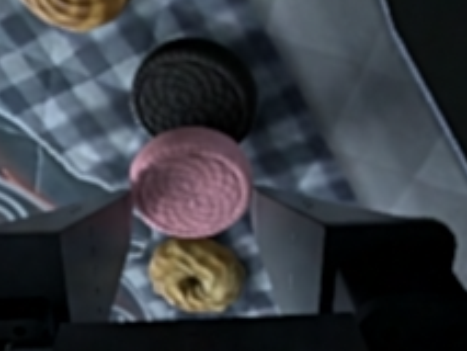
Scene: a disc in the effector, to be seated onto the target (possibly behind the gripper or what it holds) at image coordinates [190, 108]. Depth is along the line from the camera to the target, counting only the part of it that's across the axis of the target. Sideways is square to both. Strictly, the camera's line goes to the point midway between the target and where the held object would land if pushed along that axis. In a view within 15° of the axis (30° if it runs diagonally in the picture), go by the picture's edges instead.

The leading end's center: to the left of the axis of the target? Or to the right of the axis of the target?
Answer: Right

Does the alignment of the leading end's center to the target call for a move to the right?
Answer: No

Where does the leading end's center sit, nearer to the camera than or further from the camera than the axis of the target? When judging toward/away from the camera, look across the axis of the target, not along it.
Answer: Further

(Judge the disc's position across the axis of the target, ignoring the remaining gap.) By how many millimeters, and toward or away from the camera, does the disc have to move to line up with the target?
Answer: 19 mm toward the camera.

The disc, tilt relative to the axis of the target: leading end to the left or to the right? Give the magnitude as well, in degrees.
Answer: Left, 14°

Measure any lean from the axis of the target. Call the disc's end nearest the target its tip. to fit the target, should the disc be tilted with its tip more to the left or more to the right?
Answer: right
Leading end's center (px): (191, 175)
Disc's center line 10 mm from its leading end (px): (192, 194)
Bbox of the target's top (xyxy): [129, 50, 253, 159]
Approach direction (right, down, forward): [0.19, -0.58, 0.79]
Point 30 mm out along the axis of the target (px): (165, 164)
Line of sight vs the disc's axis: 39°
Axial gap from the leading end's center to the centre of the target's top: 8 mm
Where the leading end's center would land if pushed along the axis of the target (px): (196, 161)
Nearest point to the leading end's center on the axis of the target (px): (184, 121)
